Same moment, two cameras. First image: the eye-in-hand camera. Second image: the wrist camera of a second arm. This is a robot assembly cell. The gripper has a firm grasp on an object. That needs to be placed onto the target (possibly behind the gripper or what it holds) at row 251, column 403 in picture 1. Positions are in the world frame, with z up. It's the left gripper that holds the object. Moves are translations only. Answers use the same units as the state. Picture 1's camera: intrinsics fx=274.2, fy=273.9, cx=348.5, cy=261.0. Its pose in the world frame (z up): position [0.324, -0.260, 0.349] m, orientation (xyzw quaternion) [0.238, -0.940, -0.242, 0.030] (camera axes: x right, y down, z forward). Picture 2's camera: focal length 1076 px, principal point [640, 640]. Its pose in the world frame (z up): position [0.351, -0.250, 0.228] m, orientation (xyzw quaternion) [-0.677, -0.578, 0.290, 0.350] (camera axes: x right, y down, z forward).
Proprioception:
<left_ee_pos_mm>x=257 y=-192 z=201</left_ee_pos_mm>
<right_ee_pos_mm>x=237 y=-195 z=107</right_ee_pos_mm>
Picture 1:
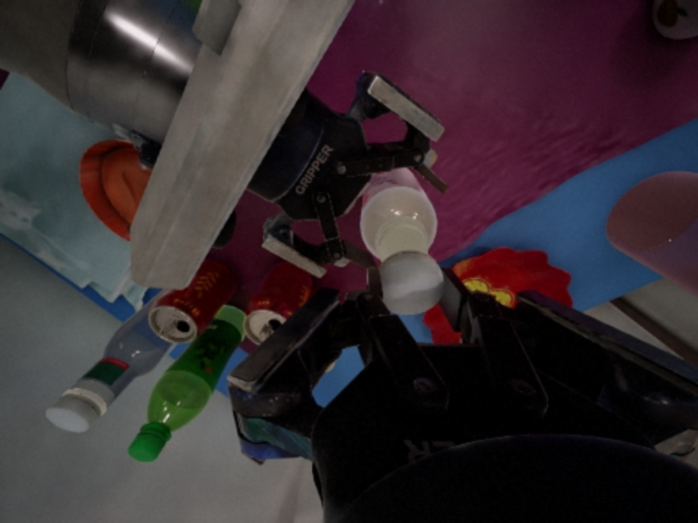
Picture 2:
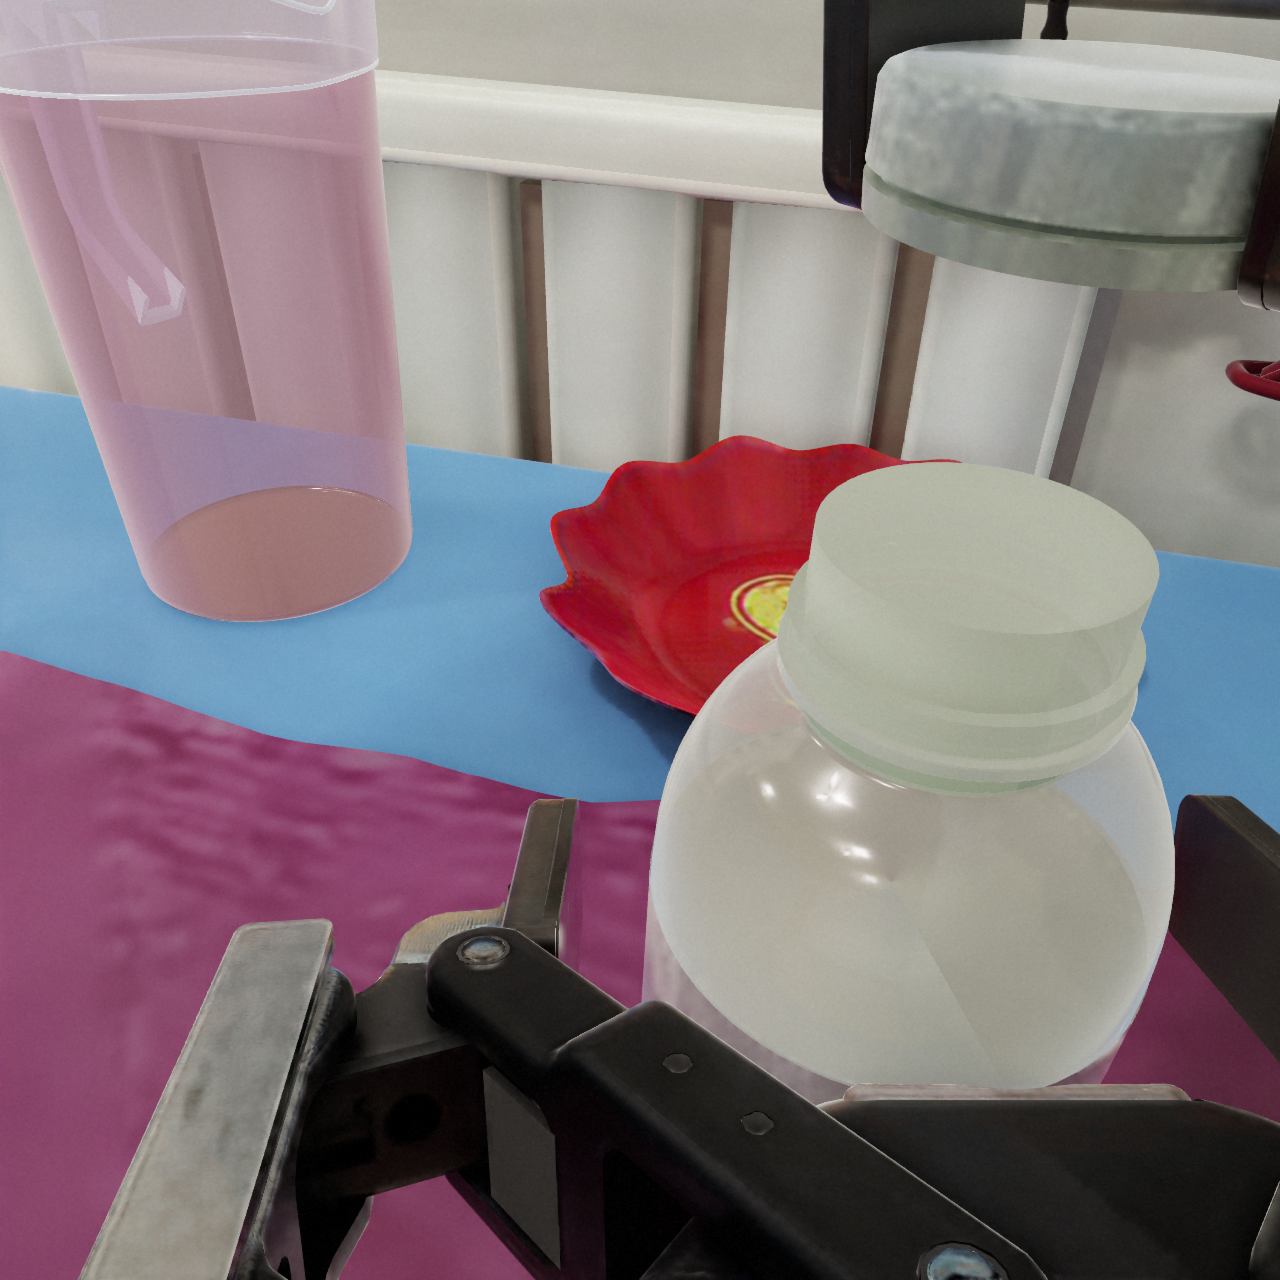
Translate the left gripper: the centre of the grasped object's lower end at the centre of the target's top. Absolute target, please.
x=258 y=-195 z=169

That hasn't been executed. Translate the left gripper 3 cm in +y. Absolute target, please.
x=257 y=-162 z=201
